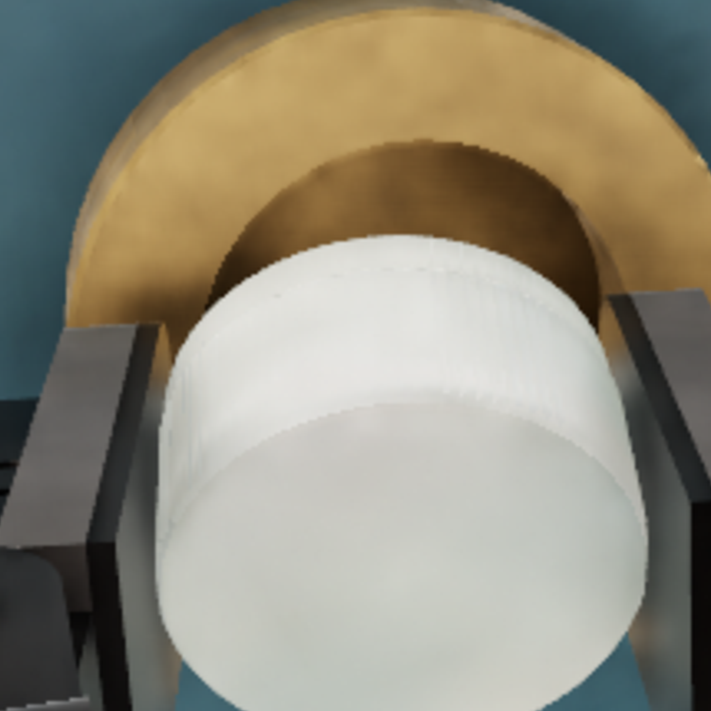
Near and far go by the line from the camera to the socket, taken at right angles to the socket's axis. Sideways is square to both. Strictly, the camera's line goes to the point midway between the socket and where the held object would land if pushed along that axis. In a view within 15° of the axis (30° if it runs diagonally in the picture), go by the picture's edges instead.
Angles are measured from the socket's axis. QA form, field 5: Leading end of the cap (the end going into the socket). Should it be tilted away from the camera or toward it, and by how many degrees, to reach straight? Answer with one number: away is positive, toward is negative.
20°

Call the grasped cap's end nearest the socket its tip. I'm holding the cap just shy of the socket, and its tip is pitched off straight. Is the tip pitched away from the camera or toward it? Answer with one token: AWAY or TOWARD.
TOWARD

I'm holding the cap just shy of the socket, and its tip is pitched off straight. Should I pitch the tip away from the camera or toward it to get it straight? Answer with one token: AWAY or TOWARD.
AWAY

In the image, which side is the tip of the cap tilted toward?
Right

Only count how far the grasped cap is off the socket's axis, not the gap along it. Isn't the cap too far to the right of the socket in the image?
No

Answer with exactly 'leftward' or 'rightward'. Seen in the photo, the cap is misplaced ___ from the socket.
leftward
